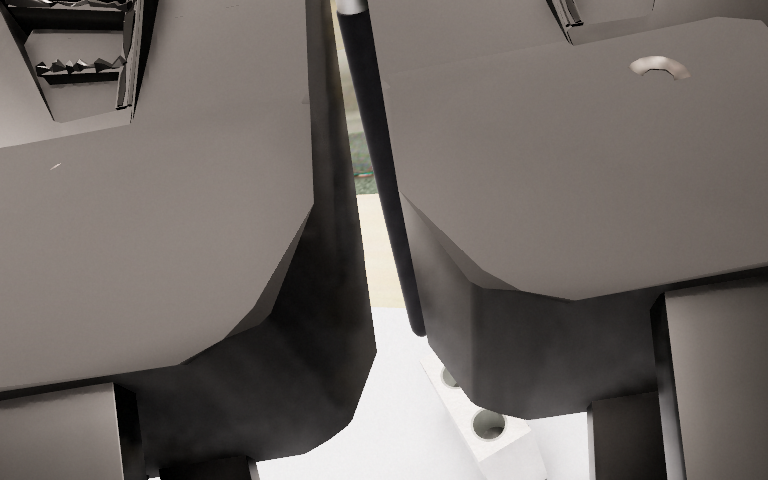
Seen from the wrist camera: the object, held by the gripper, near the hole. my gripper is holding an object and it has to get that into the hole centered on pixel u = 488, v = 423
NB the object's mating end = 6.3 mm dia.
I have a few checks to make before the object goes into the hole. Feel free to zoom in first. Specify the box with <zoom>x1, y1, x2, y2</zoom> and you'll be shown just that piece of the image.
<zoom>320, 260, 530, 470</zoom>
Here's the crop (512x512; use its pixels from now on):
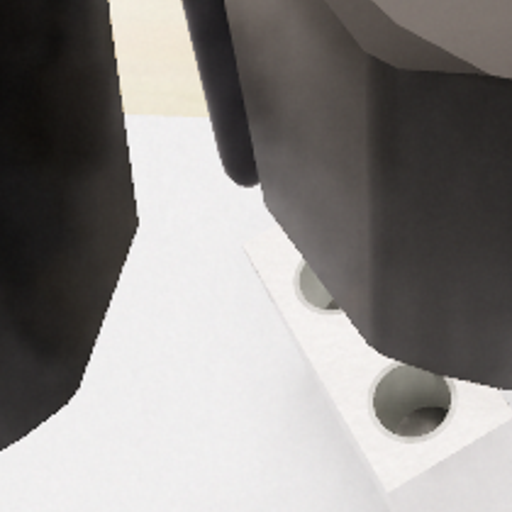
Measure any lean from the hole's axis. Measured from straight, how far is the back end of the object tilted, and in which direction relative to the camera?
3°, toward the camera
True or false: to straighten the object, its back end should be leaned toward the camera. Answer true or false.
false
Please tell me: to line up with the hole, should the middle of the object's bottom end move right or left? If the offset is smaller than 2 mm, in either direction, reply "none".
Right
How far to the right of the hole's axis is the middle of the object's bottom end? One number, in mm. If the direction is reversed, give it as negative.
-6.6
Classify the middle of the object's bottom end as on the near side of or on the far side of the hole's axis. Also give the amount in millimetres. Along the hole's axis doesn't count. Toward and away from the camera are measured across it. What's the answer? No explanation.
14.8 mm to the far side
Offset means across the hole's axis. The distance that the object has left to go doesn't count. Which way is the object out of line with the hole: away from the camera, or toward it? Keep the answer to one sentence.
It is out of line away from the camera.
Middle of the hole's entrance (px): [411, 399]
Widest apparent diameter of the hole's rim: 79 px
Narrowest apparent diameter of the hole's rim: 73 px
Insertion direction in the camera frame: [0.32, 0.67, 0.67]
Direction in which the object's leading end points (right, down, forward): [0.16, 0.69, 0.70]
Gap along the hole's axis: 37.7 mm
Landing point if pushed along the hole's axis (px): [325, 330]
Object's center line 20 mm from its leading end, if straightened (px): [199, 78]
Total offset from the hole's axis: 16.2 mm
